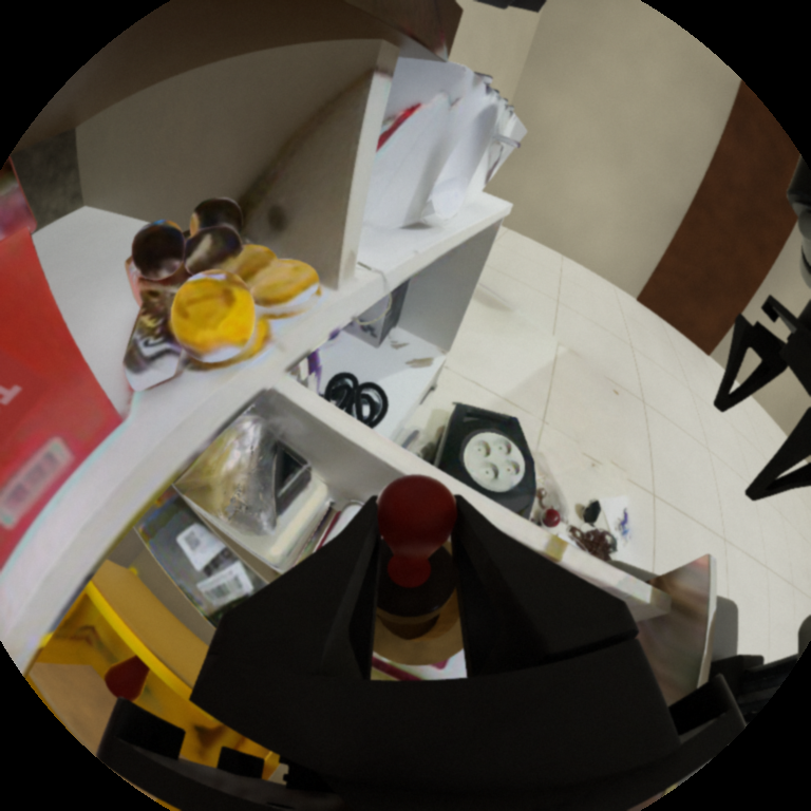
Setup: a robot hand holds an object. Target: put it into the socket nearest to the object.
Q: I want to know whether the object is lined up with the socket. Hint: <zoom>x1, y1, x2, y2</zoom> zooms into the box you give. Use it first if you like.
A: <zoom>300, 450, 570, 720</zoom>
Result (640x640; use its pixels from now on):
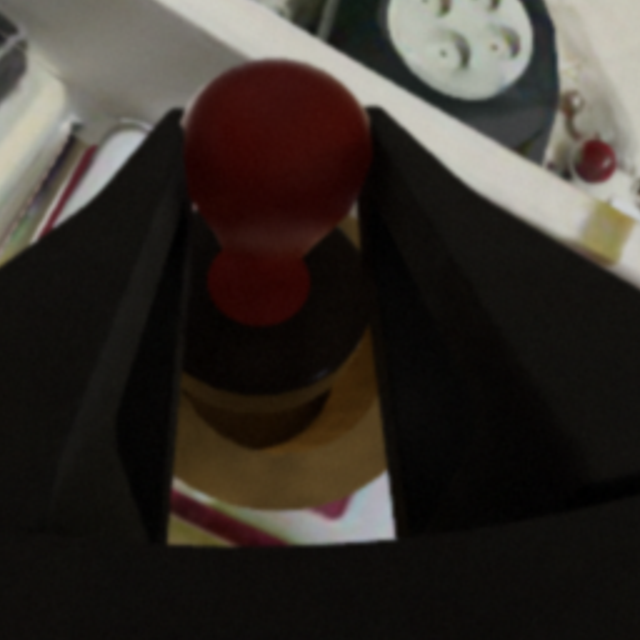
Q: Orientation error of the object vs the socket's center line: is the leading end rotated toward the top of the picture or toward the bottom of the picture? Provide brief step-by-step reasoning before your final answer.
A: Leading end at (254,315)
50 mm back along its center line: (270,187)
If it were straight, that would be at (328,264)
The difference has a component of 78.6 px toward the top of the picture
At about 6.32 px/mm, that's 78.6 / 6.32 = 12.4 mm
Its rear end leans asin(12.4 / 50) = 14° that way, so its leading end points toward the bottom of the picture
=> down
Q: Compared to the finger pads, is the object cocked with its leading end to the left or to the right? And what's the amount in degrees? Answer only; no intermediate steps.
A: left, 3 deg
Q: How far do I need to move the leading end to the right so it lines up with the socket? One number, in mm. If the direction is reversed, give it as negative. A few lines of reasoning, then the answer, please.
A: Leading end at (254,315), socket at (283,349)
Gap along the axis ≈ 8.9 mm
Pushed straight in, it lands at (245,321)
Its miss has a component of 38.7 px to the left
Scale that way ≈ 4.59 px/mm
Offset = 38.7 / 4.59 = 8.4 mm
=> 8.4
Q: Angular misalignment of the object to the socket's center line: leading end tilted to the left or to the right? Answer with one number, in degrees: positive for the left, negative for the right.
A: -9
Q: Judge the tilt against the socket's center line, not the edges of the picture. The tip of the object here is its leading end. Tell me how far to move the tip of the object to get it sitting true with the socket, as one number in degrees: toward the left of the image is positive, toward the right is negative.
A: 9°
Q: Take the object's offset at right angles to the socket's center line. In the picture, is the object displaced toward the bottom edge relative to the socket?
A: No
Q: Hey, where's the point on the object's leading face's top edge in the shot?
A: (252,225)
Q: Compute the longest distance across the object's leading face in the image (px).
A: 216 px
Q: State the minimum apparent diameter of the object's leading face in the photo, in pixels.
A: 188 px
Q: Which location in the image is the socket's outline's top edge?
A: (282,248)
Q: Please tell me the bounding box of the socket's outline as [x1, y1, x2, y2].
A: [174, 248, 387, 454]
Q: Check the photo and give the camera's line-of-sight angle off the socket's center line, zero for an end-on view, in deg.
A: 16 deg
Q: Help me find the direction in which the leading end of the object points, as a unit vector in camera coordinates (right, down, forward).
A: [-0.05, 0.82, 0.58]
